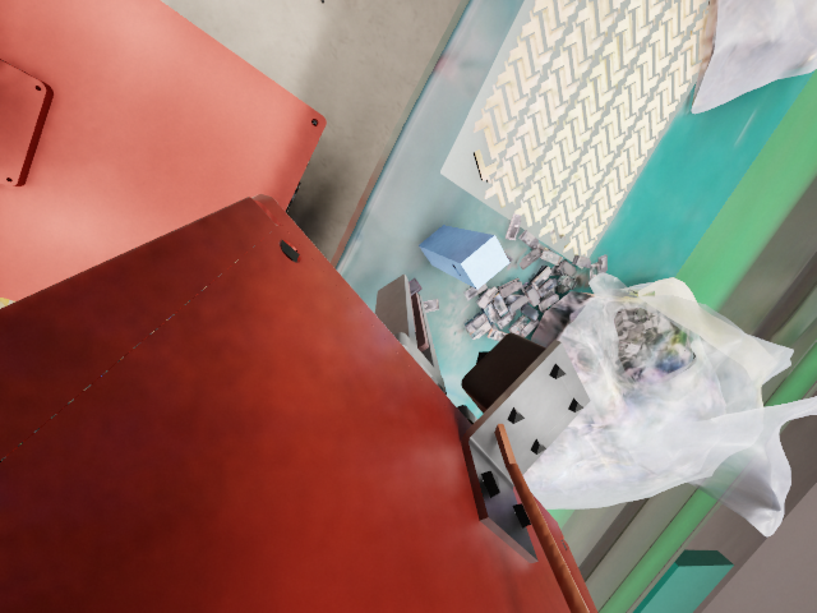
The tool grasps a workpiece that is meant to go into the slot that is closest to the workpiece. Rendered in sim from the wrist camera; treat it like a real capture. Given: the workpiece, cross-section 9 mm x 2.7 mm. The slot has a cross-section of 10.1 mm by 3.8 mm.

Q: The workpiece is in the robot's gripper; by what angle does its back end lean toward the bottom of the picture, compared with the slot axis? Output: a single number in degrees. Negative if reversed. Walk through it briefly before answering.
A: Leading end at (418, 283)
10 mm back along its center line: (406, 293)
If it were straight, that would be at (406, 293)
The difference has a component of 0.3 px toward the top of the picture
At about 1.61 px/mm, that's 0.3 / 1.61 = 0.2 mm
Its back end leans asin(0.2 / 10) = 1° that way, so its leading end points toward the bottom of the picture
Final answer: -1
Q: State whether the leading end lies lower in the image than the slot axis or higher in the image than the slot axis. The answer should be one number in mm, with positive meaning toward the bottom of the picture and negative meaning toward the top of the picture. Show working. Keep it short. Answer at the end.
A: Leading end at (418, 283), slot at (456, 269)
Gap along the axis ≈ 23.9 mm
Pushed straight in, it lands at (448, 258)
Its miss has a component of 13.6 px toward the top of the picture
Scale that way ≈ 1.59 px/mm
Offset = 13.6 / 1.59 = 8.6 mm
Final answer: -8.6
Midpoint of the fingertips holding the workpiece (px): (400, 294)
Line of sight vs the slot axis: 77°
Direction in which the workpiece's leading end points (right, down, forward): [0.78, -0.62, 0.00]
